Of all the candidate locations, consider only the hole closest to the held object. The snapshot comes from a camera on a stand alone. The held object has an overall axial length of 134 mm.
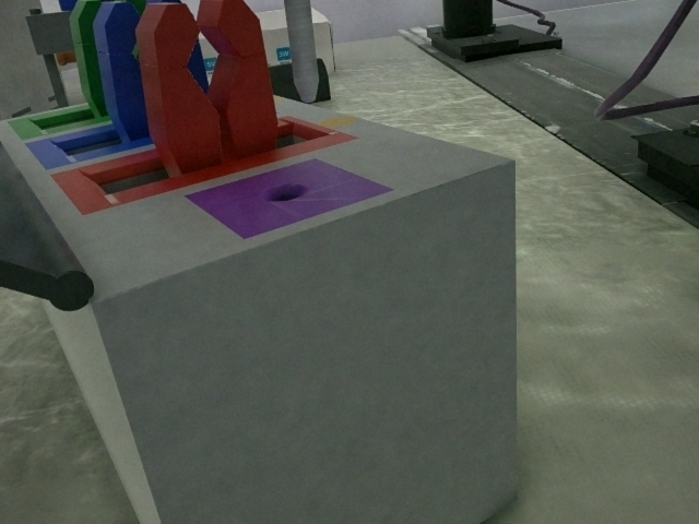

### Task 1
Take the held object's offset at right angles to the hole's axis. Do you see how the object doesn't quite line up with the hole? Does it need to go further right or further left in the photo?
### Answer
It needs to go further left.
